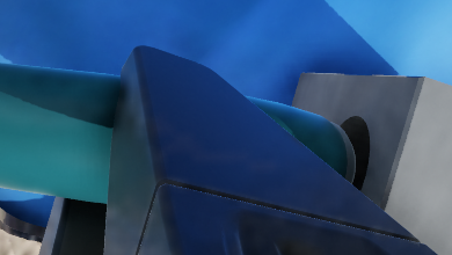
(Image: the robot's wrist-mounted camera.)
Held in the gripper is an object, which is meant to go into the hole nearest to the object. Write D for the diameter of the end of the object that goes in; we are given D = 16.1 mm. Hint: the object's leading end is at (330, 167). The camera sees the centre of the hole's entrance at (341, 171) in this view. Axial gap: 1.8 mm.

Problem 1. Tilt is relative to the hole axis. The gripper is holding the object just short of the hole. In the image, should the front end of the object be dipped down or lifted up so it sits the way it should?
down
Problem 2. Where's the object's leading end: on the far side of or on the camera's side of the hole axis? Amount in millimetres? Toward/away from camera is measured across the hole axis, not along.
0 mm
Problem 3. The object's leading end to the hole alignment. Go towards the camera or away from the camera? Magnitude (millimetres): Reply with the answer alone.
0 mm
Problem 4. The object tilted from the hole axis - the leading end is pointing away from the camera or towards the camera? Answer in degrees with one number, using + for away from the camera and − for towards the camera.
21
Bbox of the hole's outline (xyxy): [315, 116, 369, 228]
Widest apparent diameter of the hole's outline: 116 px
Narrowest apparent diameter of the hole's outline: 46 px
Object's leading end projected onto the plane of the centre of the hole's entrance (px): (341, 170)
